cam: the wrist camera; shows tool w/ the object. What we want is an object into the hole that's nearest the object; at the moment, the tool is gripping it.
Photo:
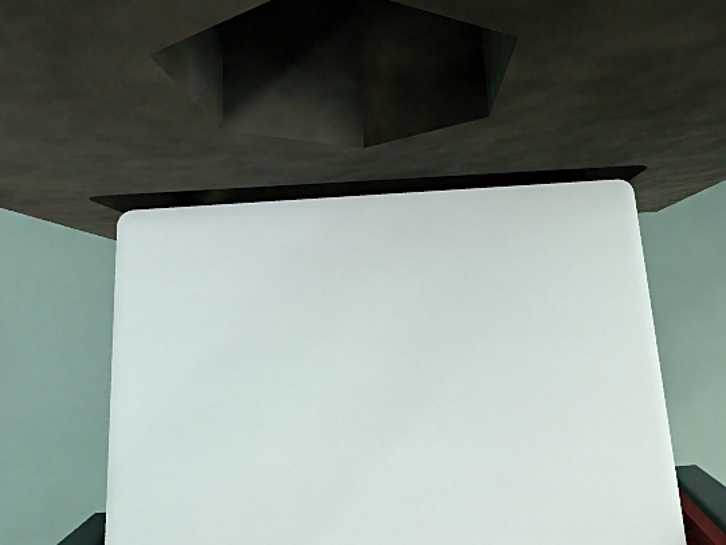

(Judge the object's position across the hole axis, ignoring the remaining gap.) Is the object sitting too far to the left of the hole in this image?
No
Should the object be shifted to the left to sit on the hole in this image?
Yes
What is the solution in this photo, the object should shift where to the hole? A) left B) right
A
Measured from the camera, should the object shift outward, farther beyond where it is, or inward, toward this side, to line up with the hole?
Inward
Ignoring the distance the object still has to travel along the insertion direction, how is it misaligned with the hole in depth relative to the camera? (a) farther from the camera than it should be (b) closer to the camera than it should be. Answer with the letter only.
a
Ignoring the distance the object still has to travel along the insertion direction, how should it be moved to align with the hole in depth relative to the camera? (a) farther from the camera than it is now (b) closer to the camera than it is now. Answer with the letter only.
b
